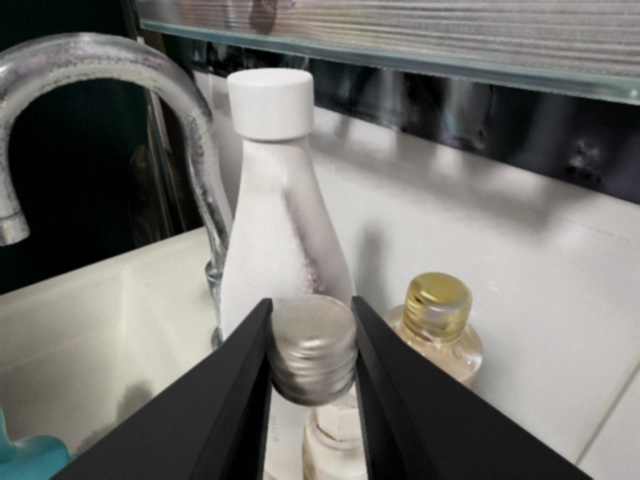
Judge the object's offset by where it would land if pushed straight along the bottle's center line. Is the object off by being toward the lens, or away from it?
Toward the lens, 7 mm.
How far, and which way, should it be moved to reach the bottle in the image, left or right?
10 mm right
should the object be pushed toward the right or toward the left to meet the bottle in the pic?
toward the right
